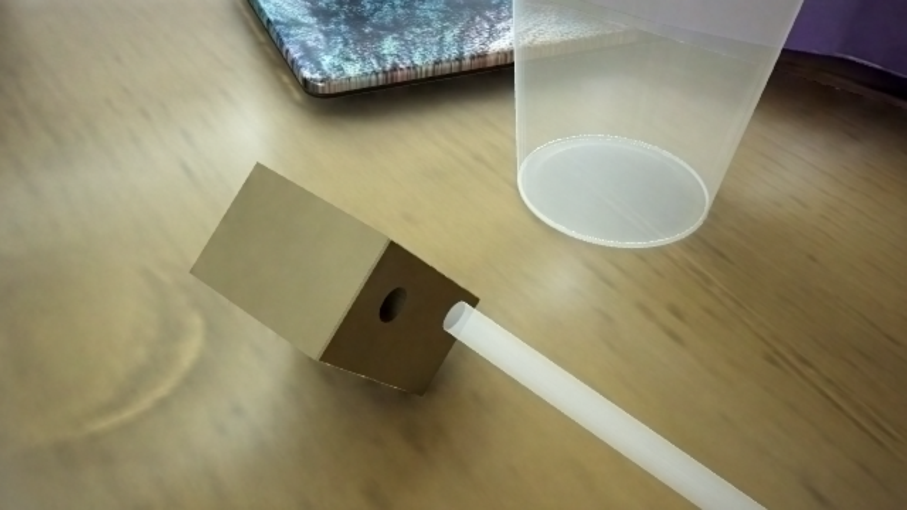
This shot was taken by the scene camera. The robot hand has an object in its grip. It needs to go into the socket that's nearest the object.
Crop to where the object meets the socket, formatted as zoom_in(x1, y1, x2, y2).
zoom_in(300, 180, 590, 470)
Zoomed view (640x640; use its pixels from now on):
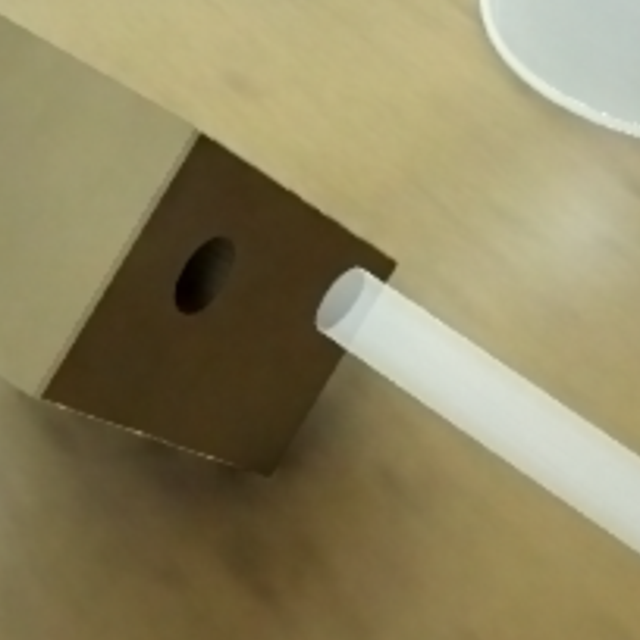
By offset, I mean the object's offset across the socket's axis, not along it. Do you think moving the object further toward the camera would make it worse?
Yes
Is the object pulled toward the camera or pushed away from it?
pulled
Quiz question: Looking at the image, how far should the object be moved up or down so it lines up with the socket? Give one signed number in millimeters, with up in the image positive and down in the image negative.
-4.5 mm
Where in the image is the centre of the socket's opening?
(205,275)
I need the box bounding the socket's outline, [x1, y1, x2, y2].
[174, 236, 234, 314]
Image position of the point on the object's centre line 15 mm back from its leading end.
(477,393)
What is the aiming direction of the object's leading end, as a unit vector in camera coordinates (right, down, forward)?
[-0.76, -0.50, 0.43]
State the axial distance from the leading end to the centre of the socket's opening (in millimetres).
14.2
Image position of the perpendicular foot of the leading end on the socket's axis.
(325,349)
